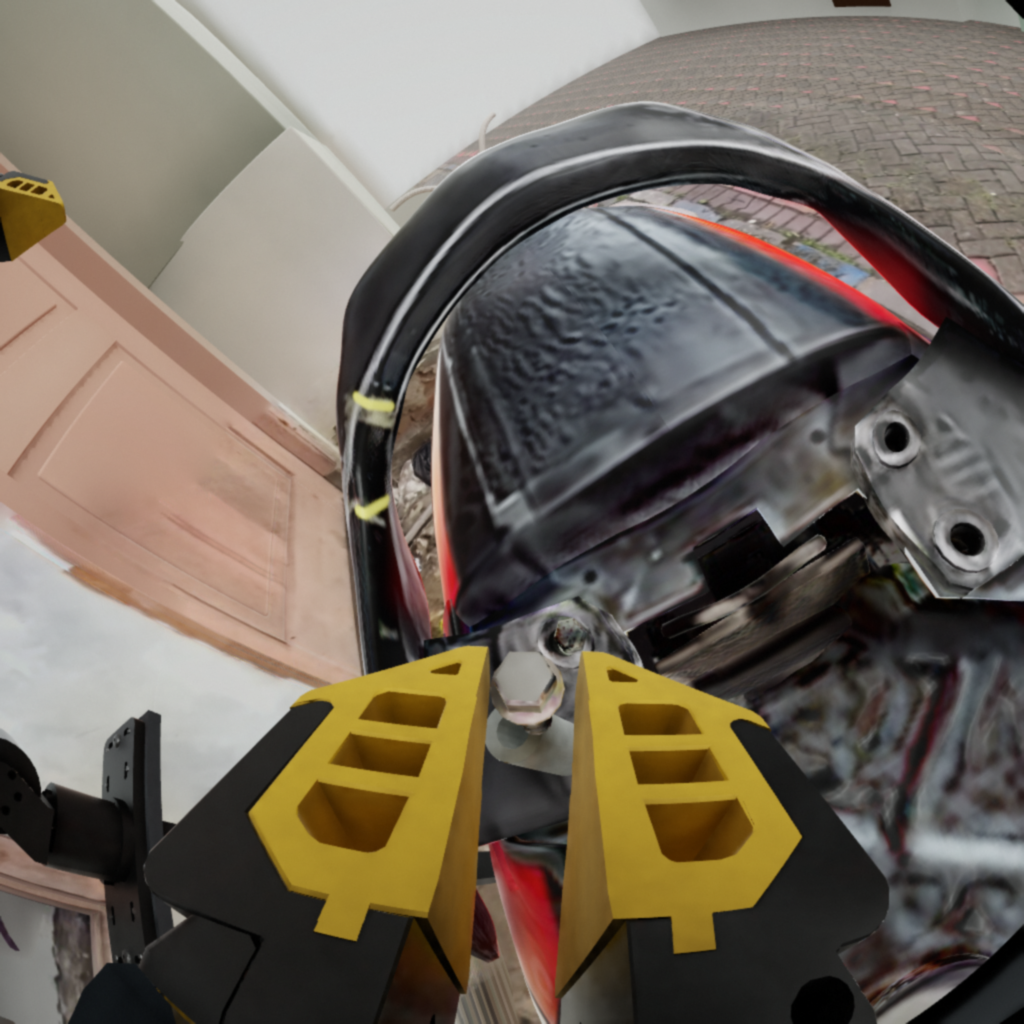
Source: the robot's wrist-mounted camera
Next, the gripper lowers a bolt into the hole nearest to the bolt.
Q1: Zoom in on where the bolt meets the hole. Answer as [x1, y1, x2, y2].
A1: [400, 620, 620, 840]
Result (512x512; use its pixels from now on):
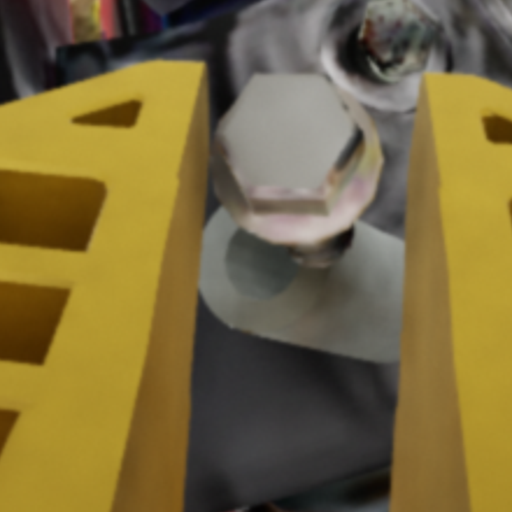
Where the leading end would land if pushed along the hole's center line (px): (326, 237)
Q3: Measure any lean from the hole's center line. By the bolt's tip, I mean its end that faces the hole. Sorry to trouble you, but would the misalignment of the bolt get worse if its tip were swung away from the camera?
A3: Yes
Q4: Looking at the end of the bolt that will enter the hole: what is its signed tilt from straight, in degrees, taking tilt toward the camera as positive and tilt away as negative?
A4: -17.8°
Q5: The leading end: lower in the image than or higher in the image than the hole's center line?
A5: Higher
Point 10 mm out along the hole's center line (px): (210, 239)
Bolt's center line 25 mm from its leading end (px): (293, 147)
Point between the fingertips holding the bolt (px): (312, 102)
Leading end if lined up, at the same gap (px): (252, 254)
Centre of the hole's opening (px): (261, 258)
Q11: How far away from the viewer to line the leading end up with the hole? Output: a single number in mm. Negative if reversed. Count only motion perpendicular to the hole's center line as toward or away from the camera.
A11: 5.7
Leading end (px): (317, 234)
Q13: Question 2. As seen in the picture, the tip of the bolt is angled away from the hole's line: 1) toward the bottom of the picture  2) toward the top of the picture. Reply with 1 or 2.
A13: 1
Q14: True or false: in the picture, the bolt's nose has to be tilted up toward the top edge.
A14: True
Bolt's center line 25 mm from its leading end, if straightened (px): (180, 173)
